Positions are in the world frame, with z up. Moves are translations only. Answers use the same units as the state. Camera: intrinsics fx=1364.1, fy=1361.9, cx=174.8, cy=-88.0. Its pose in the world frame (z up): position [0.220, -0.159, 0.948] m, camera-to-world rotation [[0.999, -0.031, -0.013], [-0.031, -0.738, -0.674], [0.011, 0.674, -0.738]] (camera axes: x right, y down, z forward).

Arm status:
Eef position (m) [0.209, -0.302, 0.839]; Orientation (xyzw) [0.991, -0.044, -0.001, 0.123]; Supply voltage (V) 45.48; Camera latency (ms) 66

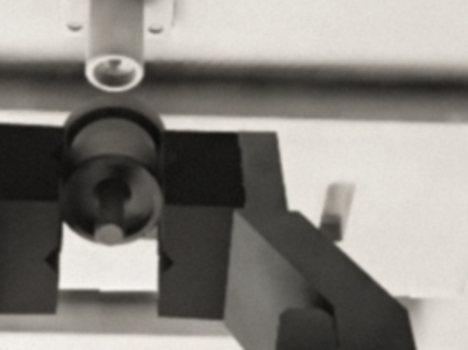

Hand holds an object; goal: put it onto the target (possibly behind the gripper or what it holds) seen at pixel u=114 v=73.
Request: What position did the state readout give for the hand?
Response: [0.209, -0.302, 0.839]
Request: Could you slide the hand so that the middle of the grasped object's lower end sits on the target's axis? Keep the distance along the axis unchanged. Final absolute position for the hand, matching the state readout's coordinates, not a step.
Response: [0.209, -0.303, 0.839]
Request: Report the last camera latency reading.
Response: 66 ms
